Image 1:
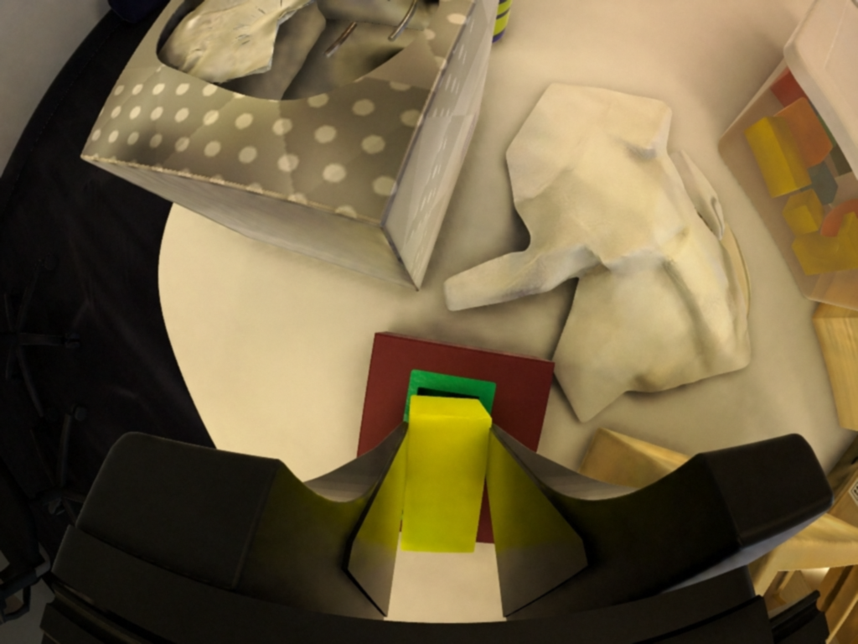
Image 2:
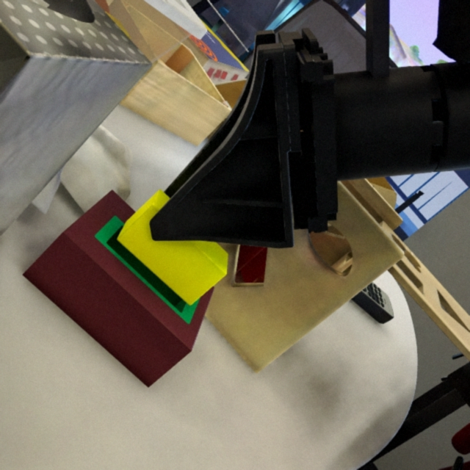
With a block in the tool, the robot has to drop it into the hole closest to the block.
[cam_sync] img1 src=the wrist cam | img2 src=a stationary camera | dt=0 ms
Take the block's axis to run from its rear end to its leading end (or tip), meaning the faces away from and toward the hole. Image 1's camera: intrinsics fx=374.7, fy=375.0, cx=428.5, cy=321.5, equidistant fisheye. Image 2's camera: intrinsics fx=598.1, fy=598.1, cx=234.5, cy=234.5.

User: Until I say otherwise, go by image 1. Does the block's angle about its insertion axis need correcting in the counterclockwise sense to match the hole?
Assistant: No.
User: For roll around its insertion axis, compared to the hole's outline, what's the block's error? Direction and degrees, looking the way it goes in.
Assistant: Counterclockwise 5°
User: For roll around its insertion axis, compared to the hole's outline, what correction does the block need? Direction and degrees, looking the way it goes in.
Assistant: Clockwise 5°
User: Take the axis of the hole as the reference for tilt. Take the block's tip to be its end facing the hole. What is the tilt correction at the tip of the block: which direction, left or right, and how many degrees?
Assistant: Right, 3°
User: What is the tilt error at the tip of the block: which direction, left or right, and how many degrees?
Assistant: Left, 3°
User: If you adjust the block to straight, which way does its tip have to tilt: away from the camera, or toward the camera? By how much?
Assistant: Away from the camera, 2 degrees
